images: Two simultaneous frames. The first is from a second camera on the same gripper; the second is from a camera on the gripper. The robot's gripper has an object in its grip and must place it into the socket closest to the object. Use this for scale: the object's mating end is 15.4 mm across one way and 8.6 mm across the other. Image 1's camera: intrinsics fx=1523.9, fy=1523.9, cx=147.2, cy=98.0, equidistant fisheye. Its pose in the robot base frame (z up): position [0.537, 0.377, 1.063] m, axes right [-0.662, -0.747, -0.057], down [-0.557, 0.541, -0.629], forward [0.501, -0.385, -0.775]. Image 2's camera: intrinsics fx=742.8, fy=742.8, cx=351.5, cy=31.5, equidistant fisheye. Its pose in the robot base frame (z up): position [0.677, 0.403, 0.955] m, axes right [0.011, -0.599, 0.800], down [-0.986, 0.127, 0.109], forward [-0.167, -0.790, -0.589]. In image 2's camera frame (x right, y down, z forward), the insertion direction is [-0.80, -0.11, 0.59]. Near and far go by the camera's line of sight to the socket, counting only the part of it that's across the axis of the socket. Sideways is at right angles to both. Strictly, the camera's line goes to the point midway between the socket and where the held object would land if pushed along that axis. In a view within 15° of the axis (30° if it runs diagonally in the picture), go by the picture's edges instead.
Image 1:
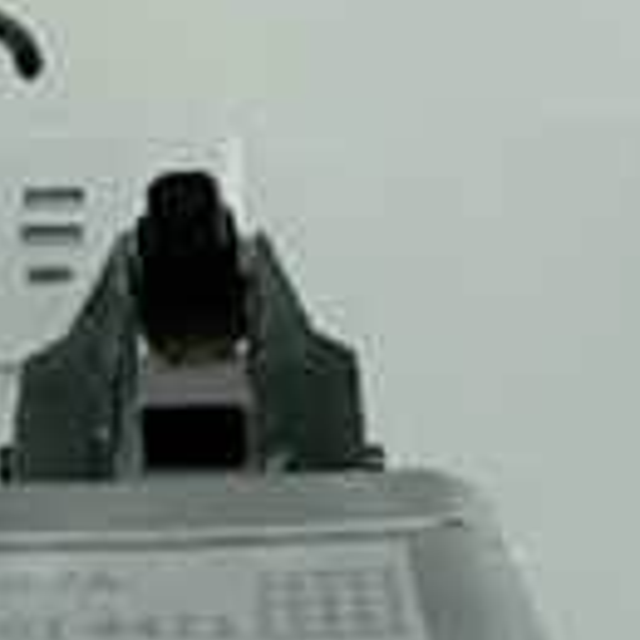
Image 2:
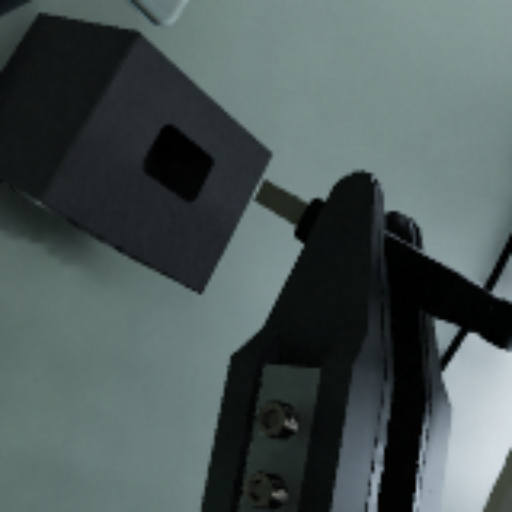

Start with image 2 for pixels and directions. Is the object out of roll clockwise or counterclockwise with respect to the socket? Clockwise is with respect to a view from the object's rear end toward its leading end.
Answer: counterclockwise

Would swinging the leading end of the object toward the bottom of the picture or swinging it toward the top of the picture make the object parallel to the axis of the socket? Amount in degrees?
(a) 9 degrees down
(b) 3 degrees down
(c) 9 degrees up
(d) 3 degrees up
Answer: a

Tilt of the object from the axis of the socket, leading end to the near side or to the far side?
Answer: far side

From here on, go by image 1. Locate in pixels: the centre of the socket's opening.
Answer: (192, 436)

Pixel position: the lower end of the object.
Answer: (197, 354)

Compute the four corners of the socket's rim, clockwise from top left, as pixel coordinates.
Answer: (136, 406), (248, 404), (249, 467), (135, 469)

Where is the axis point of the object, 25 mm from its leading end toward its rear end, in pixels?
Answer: (191, 290)

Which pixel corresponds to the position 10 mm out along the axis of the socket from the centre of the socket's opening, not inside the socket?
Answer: (190, 408)

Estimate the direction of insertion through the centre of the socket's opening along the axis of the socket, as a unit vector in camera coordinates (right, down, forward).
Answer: [0.06, 0.63, 0.77]

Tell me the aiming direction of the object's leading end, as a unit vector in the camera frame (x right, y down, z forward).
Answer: [0.06, 0.49, 0.87]

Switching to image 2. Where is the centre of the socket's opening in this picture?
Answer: (179, 164)

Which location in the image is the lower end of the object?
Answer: (277, 198)

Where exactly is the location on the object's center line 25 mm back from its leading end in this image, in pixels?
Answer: (375, 255)

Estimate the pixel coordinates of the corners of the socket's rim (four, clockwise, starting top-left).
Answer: (166, 119), (216, 160), (192, 206), (139, 168)

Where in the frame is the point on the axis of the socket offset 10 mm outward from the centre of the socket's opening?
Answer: (211, 175)

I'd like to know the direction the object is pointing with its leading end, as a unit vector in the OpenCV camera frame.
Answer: [-0.72, -0.24, 0.65]

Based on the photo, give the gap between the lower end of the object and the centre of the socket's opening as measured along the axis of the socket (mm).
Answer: 26.7

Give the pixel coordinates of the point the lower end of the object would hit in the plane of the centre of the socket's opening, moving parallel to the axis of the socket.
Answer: (184, 166)

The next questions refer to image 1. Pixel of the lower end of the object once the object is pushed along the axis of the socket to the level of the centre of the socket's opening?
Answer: (202, 435)
